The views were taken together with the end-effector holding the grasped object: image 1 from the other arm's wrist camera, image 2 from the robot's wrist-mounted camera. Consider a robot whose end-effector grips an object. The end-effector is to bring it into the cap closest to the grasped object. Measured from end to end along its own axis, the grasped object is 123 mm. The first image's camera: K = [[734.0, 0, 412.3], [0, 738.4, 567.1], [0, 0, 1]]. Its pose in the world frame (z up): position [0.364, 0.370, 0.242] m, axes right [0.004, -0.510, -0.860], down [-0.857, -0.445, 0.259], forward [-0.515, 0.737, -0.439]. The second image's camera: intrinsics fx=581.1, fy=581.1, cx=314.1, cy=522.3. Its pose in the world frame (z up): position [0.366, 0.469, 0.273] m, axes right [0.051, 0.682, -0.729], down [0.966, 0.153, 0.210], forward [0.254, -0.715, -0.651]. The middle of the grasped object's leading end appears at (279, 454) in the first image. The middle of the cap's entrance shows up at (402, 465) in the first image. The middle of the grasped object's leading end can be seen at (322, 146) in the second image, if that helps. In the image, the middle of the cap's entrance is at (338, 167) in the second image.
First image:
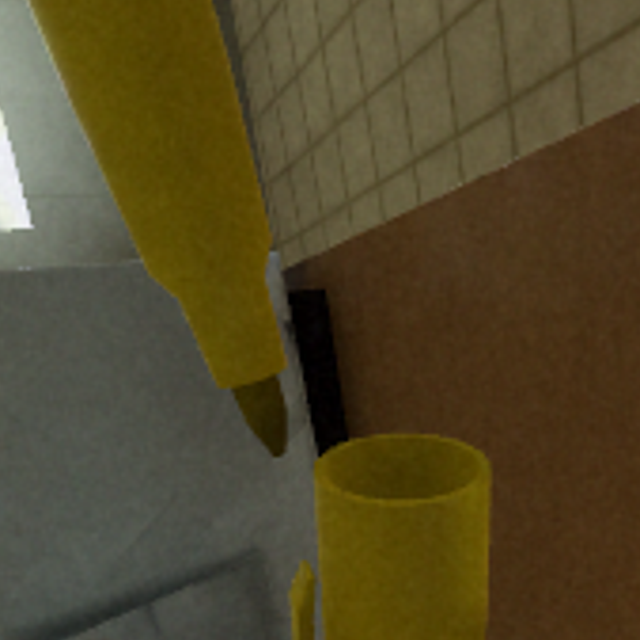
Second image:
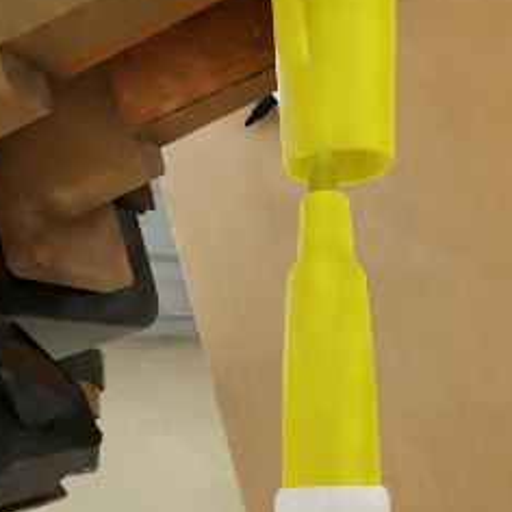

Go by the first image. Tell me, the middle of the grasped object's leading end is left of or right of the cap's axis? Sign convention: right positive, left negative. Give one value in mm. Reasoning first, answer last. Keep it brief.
Leading end at (279, 454), cap at (402, 465)
Gap along the axis ≈ 0.7 mm
Pushed straight in, it lands at (280, 463)
Its miss has a component of 120.9 px left
Scale that way ≈ 13.42 px/mm
Offset = 120.9 / 13.42 = 9.0 mm
=> -9.0
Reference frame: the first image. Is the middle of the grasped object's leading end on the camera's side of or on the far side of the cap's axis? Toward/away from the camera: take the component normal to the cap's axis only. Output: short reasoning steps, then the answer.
The first image: leading end at (279, 454), cap at (402, 465)
The second image: leading end at (322, 146), cap at (338, 167)
Let g be the gap along the axis, d the offset away from the first image's camera, and s the offset to the right in the first image
s ≈ -9.0 mm
In the first image it looks 1.0 mm out along the axis: 0.92 g + 0.4 d + 0.04 s = 1.0
In the second image it looks -1.5 mm across the axis (right is positive): 0.94 d + 0.34 s = -1.5
Solving: g = 0.8 mm, d = 1.7 mm
=> Far side
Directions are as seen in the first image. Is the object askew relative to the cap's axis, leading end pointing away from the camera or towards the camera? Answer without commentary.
Towards
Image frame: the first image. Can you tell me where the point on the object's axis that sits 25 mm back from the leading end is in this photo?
(142, 60)
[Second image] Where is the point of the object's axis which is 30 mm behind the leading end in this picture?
(330, 432)
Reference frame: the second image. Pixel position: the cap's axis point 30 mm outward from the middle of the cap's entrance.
(344, 421)
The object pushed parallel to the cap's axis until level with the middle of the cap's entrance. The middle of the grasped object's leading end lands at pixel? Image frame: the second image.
(322, 138)
